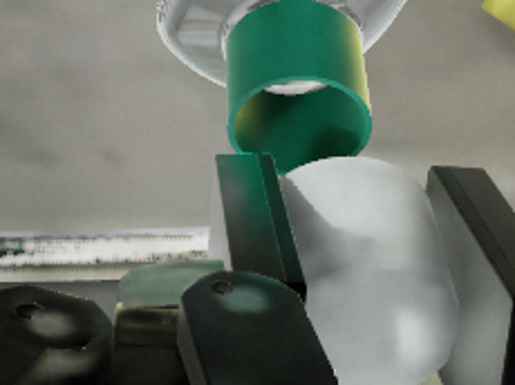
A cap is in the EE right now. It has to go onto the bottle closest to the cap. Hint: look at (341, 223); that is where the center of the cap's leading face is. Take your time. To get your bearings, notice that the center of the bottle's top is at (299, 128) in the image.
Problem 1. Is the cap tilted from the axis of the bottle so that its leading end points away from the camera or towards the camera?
Away
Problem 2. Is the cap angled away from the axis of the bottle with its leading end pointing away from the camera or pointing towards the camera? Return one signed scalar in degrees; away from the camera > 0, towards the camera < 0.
5
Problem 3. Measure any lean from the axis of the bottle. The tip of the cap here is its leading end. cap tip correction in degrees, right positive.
4
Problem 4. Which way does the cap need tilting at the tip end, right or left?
Right
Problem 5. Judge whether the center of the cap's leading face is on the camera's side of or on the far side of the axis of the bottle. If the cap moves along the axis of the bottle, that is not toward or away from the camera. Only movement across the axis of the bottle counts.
Camera's side
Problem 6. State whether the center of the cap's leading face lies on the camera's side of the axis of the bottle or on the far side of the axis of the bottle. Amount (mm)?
Camera's side, 2.8 mm
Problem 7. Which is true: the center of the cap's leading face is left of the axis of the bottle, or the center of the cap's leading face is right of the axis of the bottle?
Right
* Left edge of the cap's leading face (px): (250, 234)
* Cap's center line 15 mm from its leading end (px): (359, 314)
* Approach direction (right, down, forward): [0.05, -0.65, 0.76]
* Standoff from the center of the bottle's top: 19.9 mm
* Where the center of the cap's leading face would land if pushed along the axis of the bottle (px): (329, 112)
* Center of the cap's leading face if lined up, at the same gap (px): (308, 240)
